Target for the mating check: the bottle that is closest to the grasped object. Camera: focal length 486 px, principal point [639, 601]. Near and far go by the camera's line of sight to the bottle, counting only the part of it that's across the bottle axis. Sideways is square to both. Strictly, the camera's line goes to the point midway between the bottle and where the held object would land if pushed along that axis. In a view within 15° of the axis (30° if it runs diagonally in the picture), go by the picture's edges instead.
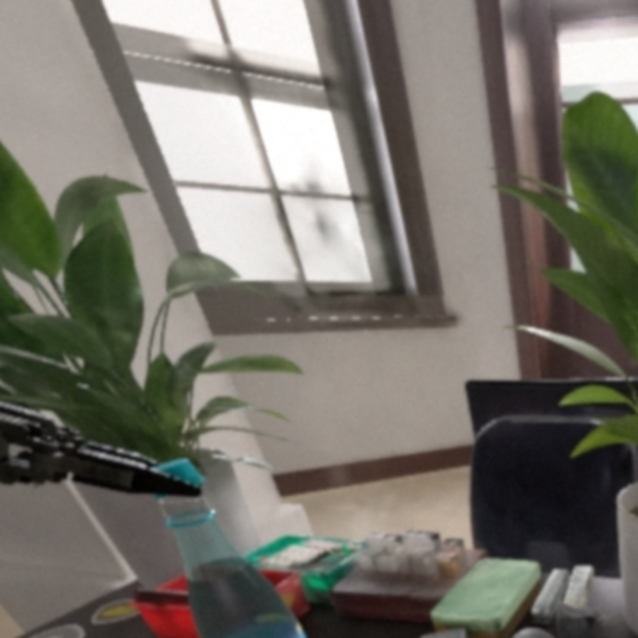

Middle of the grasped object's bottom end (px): [181, 489]
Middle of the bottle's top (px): [180, 497]
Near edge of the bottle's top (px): [182, 502]
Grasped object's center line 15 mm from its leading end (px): [165, 469]
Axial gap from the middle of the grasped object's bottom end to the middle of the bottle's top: 6 mm
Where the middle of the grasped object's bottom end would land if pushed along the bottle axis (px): [185, 497]
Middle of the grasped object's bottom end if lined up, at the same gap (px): [175, 489]

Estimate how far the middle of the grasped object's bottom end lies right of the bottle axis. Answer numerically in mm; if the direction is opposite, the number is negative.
3

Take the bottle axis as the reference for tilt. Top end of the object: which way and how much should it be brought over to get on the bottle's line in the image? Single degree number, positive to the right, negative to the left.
11°
